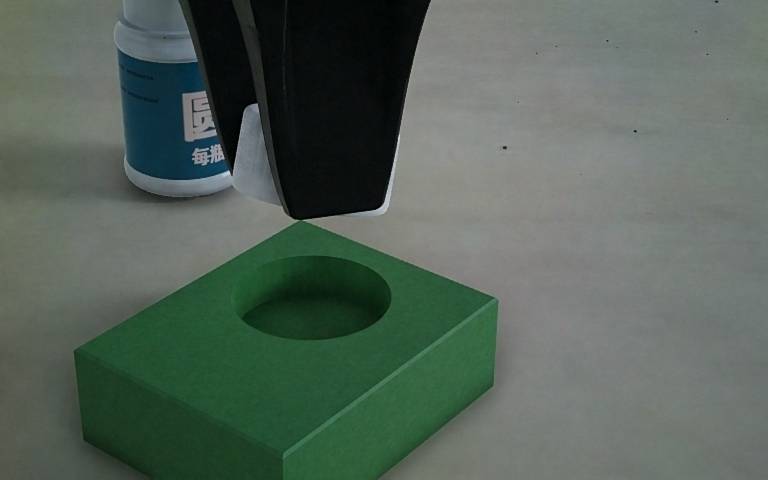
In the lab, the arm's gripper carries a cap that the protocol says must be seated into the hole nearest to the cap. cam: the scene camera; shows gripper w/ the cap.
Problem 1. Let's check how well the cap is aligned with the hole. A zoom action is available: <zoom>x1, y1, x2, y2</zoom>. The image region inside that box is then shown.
<zoom>210, 60, 540, 390</zoom>
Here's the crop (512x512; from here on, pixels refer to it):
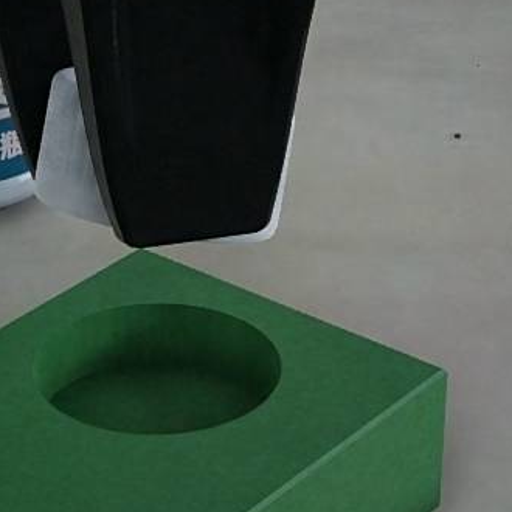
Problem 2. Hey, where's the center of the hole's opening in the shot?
[157, 365]
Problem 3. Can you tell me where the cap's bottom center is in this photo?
[154, 212]
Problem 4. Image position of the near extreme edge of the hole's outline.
[158, 434]
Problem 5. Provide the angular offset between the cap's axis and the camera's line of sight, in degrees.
79
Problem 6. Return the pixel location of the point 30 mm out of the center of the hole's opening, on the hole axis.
[155, 190]
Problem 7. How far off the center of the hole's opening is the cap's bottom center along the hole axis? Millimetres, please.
27 mm
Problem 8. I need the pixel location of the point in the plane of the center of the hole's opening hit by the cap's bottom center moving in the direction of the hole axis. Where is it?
[156, 367]
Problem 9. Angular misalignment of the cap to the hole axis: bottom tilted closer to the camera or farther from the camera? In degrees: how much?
17° closer
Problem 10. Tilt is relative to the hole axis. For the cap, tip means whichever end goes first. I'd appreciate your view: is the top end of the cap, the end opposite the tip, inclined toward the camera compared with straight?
No
